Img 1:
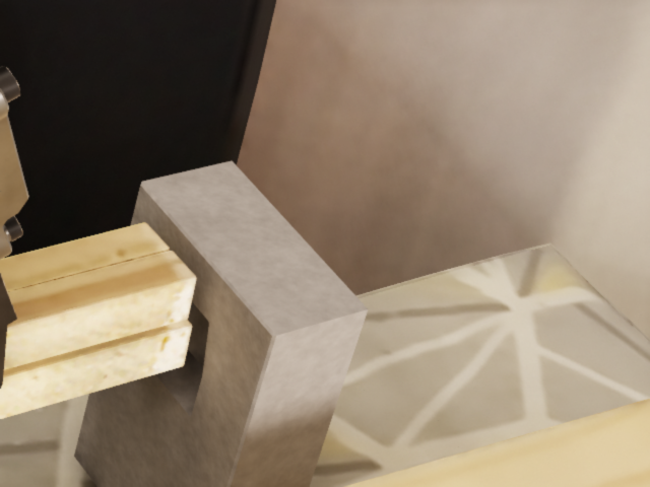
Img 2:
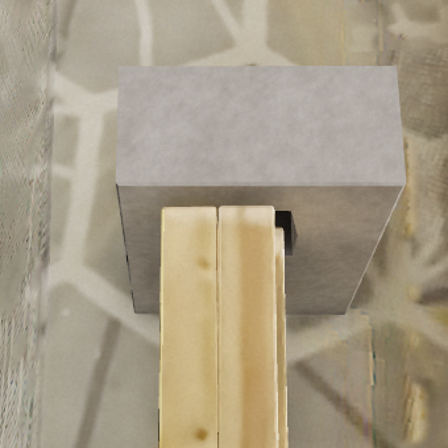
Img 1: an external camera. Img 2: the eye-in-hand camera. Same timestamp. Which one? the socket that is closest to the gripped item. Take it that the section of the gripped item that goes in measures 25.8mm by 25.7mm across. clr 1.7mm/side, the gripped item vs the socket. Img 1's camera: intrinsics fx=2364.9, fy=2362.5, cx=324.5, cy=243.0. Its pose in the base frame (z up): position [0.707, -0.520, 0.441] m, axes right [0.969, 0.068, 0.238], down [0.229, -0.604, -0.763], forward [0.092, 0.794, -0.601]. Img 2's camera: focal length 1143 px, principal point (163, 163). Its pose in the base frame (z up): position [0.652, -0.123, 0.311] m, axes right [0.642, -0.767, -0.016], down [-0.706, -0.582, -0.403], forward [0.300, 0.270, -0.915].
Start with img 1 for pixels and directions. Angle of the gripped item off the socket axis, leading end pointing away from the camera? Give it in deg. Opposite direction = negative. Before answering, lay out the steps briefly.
Leading end at (166, 293)
30 mm back along its center line: (59, 322)
If it were straight, that would be at (60, 320)
The difference has a component of 1.2 px away from the camera
At about 2.04 px/mm, that's 1.2 / 2.04 = 0.6 mm
Its back end leans asin(0.6 / 30) = 1° that way, so its leading end points toward the camera
Answer: -1
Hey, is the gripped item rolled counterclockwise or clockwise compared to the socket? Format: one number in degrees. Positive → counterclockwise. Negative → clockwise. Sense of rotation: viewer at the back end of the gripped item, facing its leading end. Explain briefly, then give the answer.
Across its leading end, its midline runs from (158, 333) to (174, 251)
Matched to the socket, that would run from (156, 332) to (176, 252)
So it's rolled about 3° counterclockwise
Answer: 3
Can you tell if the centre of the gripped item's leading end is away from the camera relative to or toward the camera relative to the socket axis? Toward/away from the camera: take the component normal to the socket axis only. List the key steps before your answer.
Img 1: leading end at (166, 293), socket at (171, 336)
Img 2: leading end at (224, 225), socket at (234, 234)
Let g be the gap along the axis, d the offset away from img 1's camera, and s the offset downward in img 1
s ≈ -10.4 mm
In img 1 it looks -1.6 mm out along the axis: 0.86 g + 0.51 d + 0.01 s = -1.6
In img 2 it looks -2.1 mm across the axis (right is positive): -0.7 d + 0.71 s = -2.1
Solving: g = 2.7 mm, d = -7.5 mm
Answer: Toward
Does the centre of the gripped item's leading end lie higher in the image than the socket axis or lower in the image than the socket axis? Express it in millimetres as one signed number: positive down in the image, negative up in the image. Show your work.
Leading end at (166, 293), socket at (171, 336)
Gap along the axis ≈ 2.7 mm
Pushed straight in, it lands at (175, 290)
Its miss has a component of 42.7 px up in the image
Scale that way ≈ 4.09 px/mm
Offset = 42.7 / 4.09 = 10.4 mm
Answer: -10.4
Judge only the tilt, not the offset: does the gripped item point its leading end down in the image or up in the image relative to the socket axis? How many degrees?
0°
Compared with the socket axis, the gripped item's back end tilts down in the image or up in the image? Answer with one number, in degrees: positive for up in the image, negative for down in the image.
0
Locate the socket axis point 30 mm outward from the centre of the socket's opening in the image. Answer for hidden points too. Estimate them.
(66, 364)
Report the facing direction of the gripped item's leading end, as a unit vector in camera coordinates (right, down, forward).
[0.80, -0.22, 0.56]
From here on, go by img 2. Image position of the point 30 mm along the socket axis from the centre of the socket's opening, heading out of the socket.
(236, 363)
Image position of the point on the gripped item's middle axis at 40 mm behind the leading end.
(225, 410)
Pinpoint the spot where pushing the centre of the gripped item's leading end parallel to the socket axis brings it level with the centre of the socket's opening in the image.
(224, 214)
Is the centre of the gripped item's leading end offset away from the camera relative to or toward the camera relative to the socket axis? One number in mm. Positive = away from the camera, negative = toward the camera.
-12.7
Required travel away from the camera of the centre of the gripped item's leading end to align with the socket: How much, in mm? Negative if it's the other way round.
12.7
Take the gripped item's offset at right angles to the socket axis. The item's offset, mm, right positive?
-2.2 mm
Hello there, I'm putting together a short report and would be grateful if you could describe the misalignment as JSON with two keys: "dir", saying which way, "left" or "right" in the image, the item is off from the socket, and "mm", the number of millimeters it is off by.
{"dir": "left", "mm": 2.2}
